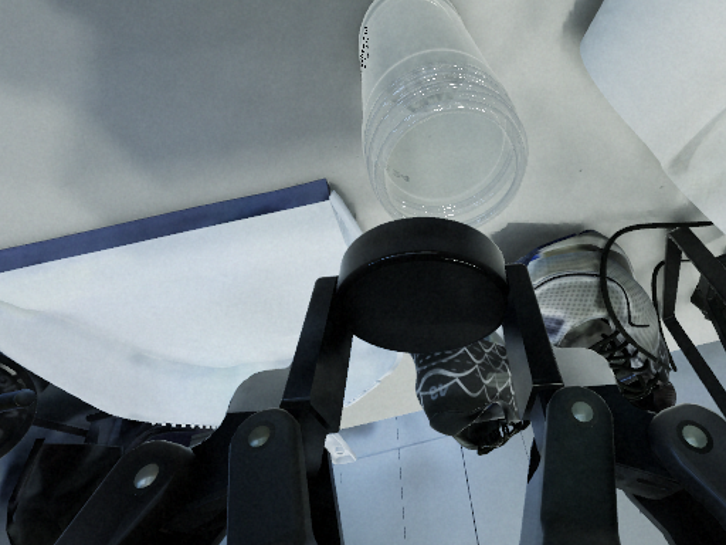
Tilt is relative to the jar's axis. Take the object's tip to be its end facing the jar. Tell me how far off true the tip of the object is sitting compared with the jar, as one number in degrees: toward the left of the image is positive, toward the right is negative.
-7°

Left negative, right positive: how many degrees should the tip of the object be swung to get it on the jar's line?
-7°

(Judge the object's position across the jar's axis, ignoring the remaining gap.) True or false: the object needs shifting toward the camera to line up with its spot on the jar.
True

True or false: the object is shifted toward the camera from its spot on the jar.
False

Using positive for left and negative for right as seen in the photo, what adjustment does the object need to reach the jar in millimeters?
-14.2 mm

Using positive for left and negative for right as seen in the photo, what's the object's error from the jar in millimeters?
+14.2 mm

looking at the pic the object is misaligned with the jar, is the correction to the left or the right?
to the right
